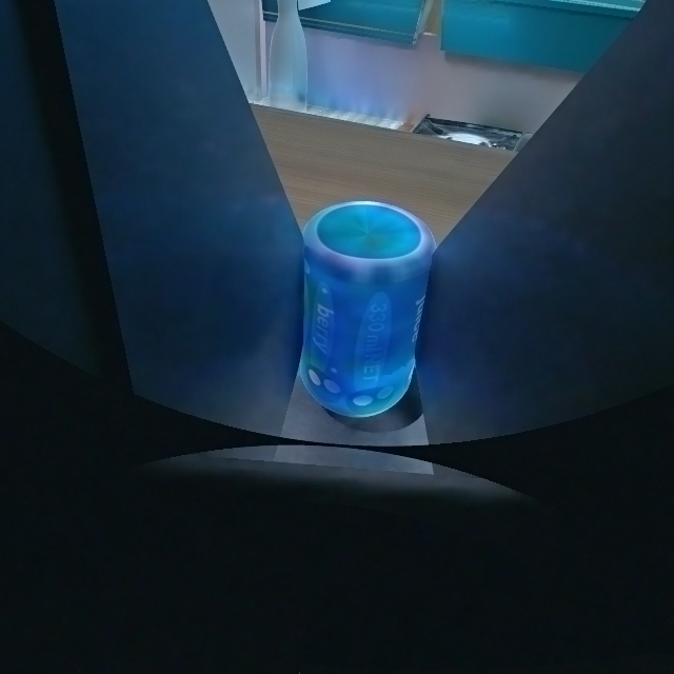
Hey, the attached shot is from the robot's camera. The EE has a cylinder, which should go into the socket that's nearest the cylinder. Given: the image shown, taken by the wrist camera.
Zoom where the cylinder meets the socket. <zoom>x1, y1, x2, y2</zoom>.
<zoom>200, 130, 560, 490</zoom>
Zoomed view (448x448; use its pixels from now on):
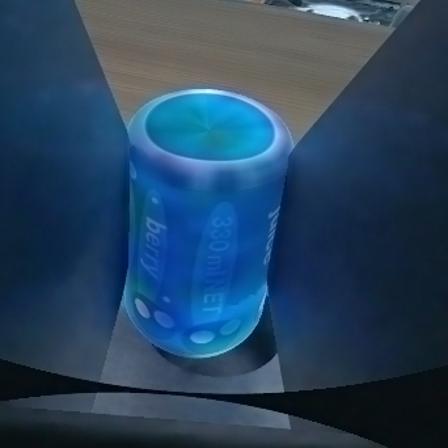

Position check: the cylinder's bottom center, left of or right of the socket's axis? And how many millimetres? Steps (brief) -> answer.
Bottom at (193, 310), socket at (214, 322)
Gap along the axis ≈ 1.8 mm
Pushed straight in, it lands at (192, 319)
Its miss has a component of 22.3 px left
Scale that way ≈ 6.21 px/mm
Offset = 22.3 / 6.21 = 3.6 mm
Final answer: Left, 3.6 mm

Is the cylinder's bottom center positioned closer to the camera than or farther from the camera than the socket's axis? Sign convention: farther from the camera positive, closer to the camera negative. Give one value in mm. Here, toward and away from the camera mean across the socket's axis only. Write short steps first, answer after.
Bottom at (193, 310), socket at (214, 322)
Gap along the axis ≈ 1.8 mm
Pushed straight in, it lands at (192, 319)
Its miss has a component of 0.4 px farther from the camera
Scale that way ≈ 4.23 px/mm
Offset = 0.4 / 4.23 = 0.1 mm
Final answer: 0.1

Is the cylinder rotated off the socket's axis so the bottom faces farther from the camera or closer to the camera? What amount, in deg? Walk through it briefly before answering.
Bottom at (193, 310)
30 mm back along its center line: (209, 157)
If it were straight, that would be at (209, 146)
The difference has a component of 10.6 px closer to the camera
At about 3.78 px/mm, that's 10.6 / 3.78 = 2.8 mm
Its rear end leans asin(2.8 / 30) = 5° that way, so its bottom points farther from the camera
Final answer: Farther, 5°
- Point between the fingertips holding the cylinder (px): (196, 201)
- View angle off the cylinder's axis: 42°
